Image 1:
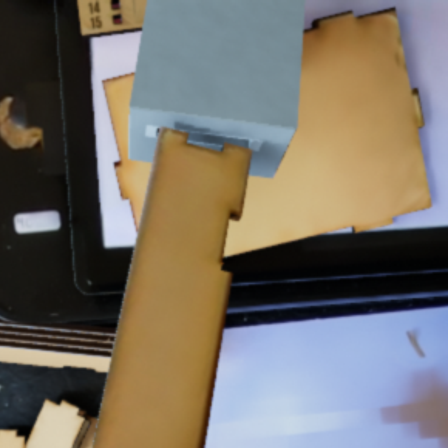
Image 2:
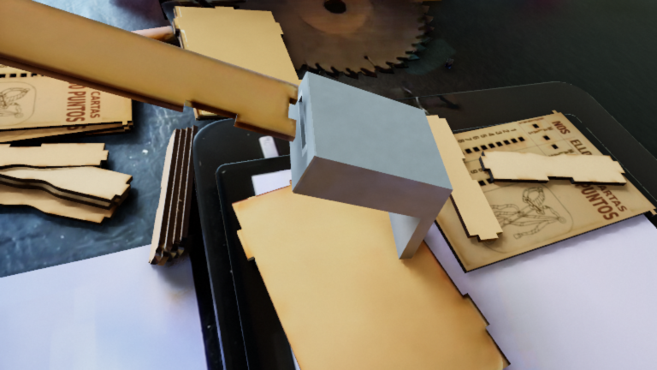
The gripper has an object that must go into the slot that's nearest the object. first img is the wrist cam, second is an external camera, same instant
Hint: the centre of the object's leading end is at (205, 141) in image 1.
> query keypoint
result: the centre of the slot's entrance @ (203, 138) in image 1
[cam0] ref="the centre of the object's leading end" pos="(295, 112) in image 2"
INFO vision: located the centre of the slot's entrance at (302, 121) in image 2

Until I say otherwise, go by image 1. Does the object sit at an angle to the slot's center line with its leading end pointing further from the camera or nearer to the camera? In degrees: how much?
nearer, 2°
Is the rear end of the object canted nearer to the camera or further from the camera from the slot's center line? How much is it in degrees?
further, 2°
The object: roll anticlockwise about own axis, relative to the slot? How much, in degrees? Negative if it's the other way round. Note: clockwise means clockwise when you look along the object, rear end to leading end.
-6
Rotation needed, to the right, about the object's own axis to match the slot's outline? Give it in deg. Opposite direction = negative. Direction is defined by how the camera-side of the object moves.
-6
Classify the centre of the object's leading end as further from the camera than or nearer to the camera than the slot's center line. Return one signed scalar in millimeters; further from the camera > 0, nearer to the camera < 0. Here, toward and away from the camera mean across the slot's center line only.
-3.4
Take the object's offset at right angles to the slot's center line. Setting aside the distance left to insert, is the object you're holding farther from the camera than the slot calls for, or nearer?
Nearer
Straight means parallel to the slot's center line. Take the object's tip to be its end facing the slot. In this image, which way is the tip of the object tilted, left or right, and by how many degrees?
Right, 3 degrees
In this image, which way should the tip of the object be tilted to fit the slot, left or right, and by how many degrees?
Left, 3 degrees
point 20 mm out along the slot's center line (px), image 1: (195, 201)
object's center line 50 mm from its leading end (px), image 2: (145, 68)
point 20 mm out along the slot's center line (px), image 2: (248, 106)
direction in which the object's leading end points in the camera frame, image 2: [0.92, 0.22, 0.33]
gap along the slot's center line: 3.8 mm
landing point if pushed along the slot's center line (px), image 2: (305, 115)
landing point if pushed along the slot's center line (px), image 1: (206, 129)
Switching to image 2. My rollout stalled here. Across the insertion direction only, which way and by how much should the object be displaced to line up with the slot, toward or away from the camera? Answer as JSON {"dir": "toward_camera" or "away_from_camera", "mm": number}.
{"dir": "away_from_camera", "mm": 2.5}
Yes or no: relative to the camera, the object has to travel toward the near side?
No
